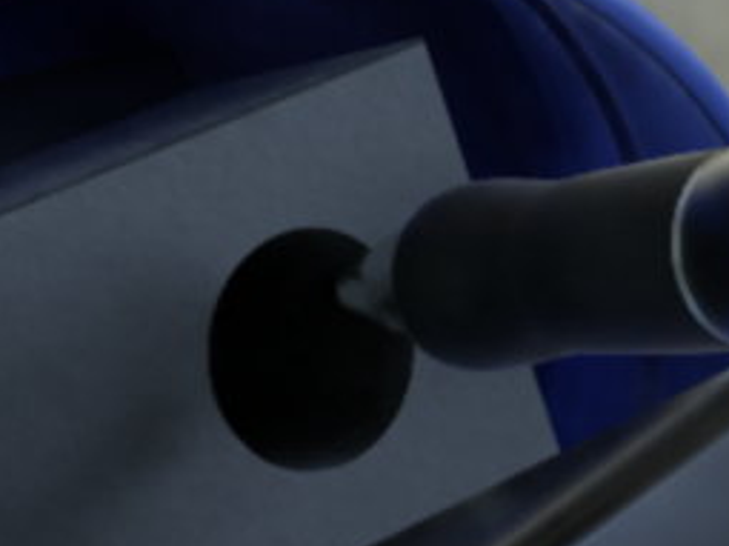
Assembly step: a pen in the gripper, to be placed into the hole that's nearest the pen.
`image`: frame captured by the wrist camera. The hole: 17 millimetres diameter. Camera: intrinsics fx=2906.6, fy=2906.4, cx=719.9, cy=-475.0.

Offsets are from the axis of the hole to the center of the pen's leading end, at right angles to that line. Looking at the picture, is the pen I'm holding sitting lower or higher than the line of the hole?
higher
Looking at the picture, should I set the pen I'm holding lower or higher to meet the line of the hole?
lower
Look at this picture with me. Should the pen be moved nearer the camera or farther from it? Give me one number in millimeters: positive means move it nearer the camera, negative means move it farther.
-2.3 mm
